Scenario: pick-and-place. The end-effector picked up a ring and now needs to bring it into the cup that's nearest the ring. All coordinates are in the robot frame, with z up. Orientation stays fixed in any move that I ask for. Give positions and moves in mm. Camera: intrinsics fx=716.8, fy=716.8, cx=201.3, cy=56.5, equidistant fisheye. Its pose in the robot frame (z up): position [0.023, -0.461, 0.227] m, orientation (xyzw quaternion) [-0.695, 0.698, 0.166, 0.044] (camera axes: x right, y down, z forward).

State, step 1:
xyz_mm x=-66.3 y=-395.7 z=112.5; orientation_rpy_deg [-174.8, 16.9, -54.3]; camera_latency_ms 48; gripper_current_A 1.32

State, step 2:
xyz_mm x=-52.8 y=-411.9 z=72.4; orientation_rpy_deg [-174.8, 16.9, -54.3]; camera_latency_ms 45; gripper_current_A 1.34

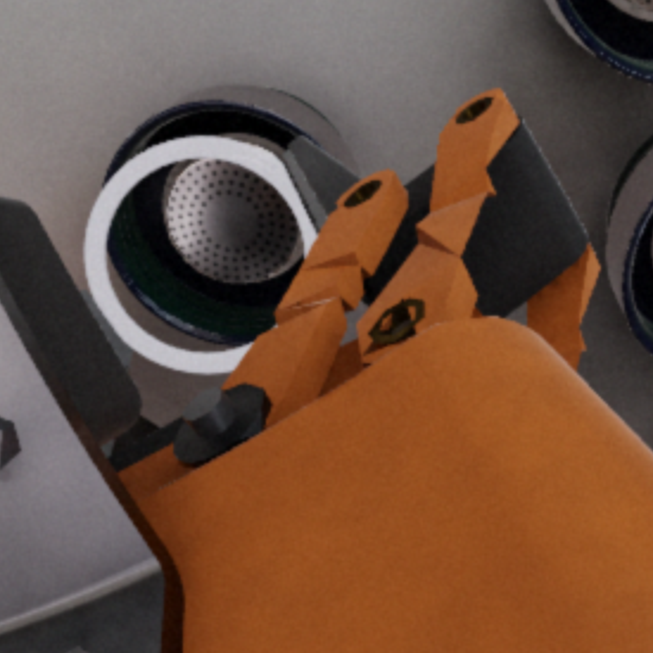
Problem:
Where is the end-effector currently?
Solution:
x=-52.8 y=-411.9 z=72.4

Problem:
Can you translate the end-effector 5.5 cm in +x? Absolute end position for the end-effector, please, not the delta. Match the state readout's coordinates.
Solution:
x=2.2 y=-411.9 z=72.4

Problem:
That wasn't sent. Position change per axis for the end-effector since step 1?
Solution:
x=13.5 y=-16.2 z=-40.1

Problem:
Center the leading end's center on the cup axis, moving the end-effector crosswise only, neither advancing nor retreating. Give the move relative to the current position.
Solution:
x=2.7 y=-2.3 z=0.0
